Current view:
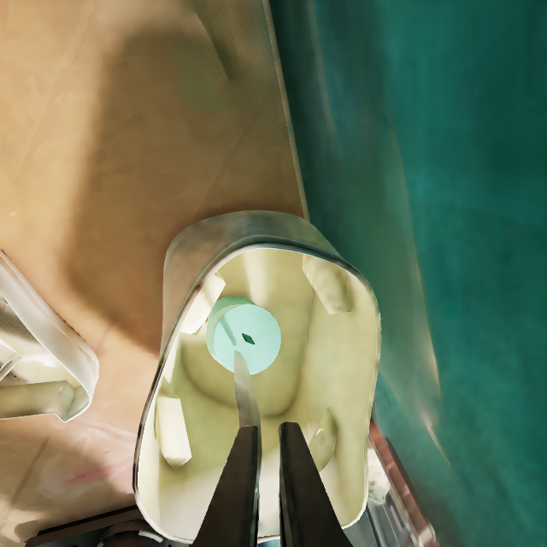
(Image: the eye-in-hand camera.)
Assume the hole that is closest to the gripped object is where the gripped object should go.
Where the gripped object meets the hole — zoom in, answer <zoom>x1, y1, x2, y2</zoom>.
<zoom>190, 300, 290, 400</zoom>
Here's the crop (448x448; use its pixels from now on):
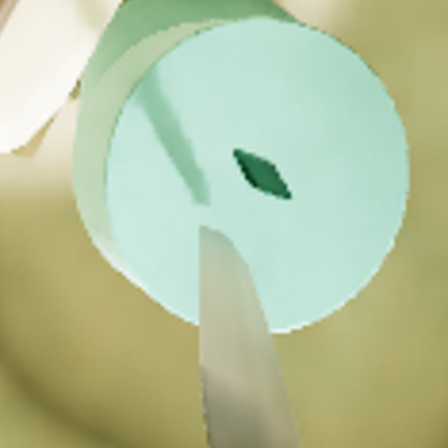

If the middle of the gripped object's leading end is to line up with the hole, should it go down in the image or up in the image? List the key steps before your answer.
Leading end at (222, 239), hole at (261, 174)
Gap along the axis ≈ 3.4 mm
Pushed straight in, it lands at (216, 237)
Its miss has a component of 61.1 px down in the image
Scale that way ≈ 7.05 px/mm
Offset = 61.1 / 7.05 = 8.7 mm
=> Up

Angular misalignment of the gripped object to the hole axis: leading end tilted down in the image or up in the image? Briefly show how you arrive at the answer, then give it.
Leading end at (222, 239)
50 mm back along its center line: (231, 313)
If it were straight, that would be at (322, 288)
The difference has a component of 21.6 px down in the image
At about 9.22 px/mm, that's 21.6 / 9.22 = 2.3 mm
Its rear end leans asin(2.3 / 50) = 3° that way, so its leading end points up in the image
=> Up

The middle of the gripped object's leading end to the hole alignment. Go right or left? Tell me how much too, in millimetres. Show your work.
Leading end at (222, 239), hole at (261, 174)
Gap along the axis ≈ 3.4 mm
Pushed straight in, it lands at (216, 237)
Its miss has a component of 44.5 px left
Scale that way ≈ 6.77 px/mm
Offset = 44.5 / 6.77 = 6.6 mm
=> 6.6 mm right

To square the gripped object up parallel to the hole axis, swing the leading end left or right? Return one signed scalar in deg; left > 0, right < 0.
12

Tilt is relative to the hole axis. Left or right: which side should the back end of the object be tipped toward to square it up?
Right

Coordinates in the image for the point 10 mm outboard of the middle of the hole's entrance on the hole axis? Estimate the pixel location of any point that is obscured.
(279, 179)

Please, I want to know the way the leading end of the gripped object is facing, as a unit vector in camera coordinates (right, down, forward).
[-0.12, 0.06, 0.99]

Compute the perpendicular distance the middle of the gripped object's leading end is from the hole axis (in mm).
10.9
